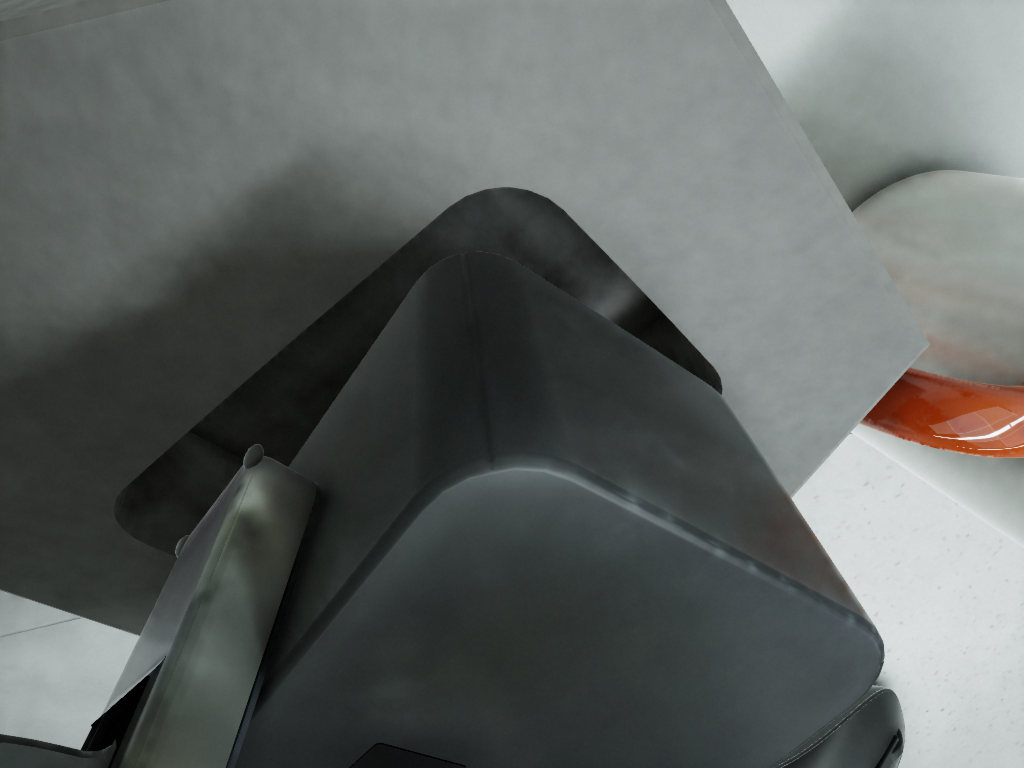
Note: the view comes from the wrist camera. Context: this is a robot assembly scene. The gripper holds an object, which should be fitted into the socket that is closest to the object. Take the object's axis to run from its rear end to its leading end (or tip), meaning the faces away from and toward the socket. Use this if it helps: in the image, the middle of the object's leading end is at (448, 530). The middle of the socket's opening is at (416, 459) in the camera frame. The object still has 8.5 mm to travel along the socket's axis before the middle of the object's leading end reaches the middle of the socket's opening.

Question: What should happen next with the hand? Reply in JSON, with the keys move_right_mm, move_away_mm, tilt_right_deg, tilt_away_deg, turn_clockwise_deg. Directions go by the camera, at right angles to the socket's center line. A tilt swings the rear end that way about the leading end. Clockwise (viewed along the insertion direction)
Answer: {"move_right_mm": -3.9, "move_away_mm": -5.8, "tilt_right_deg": 1, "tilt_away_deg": 12, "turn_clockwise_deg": 12}
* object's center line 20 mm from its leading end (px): (454, 645)
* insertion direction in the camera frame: [-0.13, -0.68, 0.73]
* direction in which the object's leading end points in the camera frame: [-0.11, -0.51, 0.85]
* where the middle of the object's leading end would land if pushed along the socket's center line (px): (444, 483)
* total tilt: 12°
